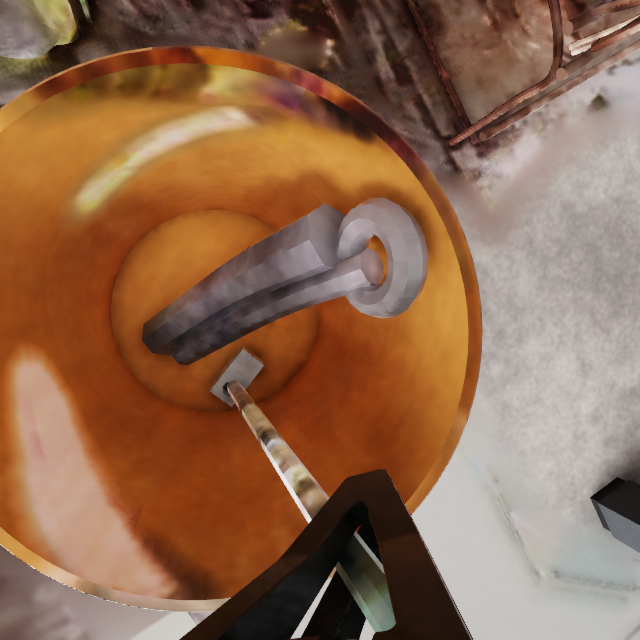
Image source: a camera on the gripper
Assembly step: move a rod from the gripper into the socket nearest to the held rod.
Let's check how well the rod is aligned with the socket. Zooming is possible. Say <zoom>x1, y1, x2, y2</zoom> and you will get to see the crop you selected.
<zoom>190, 340, 290, 440</zoom>
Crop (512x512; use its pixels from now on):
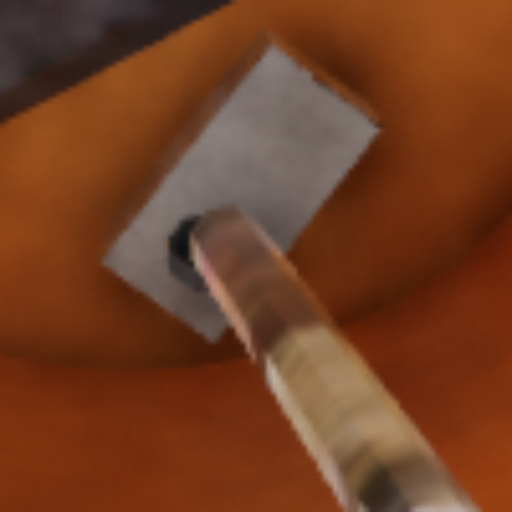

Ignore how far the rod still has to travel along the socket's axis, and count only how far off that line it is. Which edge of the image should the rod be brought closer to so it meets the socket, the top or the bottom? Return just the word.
bottom

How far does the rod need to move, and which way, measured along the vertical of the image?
2 mm toward the bottom

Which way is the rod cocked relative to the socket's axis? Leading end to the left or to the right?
left

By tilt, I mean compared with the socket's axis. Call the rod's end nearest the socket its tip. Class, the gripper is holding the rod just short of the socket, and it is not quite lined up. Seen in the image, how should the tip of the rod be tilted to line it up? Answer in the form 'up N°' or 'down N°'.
down 2°

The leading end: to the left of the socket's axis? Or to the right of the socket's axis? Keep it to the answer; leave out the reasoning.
right

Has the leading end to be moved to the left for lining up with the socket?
yes
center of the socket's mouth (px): (204, 252)
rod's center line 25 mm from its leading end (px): (253, 281)
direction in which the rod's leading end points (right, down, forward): [-0.35, -0.07, 0.94]

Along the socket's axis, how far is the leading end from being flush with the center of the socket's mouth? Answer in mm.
Hard to tell from nearly end-on: about 0 to 8 mm. A side view would settle it.
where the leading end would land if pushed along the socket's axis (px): (224, 237)
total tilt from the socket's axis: 8°
